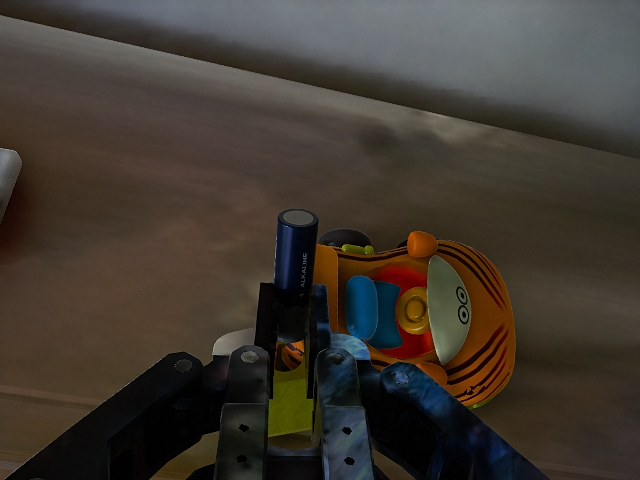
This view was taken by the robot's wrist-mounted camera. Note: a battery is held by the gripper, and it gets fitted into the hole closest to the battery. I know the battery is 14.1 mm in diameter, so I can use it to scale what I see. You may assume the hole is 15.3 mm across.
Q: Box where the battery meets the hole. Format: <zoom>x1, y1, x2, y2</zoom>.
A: <zoom>180, 220, 430, 470</zoom>
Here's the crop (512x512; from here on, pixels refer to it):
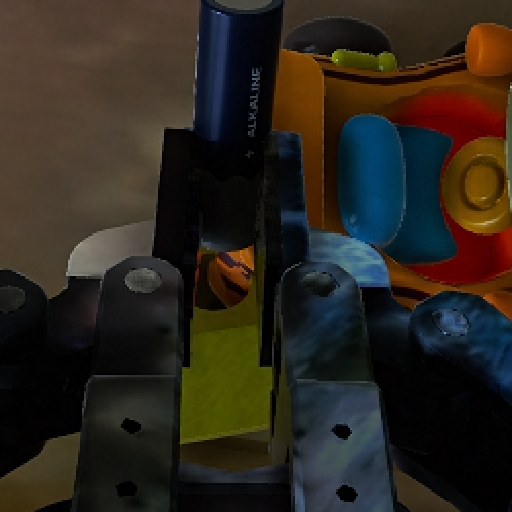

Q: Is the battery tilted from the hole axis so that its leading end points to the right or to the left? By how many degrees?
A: left, 1°

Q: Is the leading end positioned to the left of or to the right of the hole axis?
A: right

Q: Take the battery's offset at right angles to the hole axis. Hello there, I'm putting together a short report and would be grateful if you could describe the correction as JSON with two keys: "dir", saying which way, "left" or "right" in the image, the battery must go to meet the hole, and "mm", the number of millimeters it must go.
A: {"dir": "left", "mm": 1.5}

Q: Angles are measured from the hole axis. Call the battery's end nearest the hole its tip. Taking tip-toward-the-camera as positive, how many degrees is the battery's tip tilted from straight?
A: 8 degrees

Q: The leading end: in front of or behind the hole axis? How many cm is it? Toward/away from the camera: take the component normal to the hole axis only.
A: in front, 1.04 cm

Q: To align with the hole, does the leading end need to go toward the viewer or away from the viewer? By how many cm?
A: away, 1.04 cm
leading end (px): (223, 233)
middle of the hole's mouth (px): (213, 281)
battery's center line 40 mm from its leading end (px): (238, 49)
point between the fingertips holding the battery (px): (228, 173)
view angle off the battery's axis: 51°
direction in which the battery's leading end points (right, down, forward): [-0.09, 0.86, 0.50]
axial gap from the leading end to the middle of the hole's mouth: 2.58 cm
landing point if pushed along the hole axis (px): (219, 321)
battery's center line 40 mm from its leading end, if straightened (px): (232, 67)
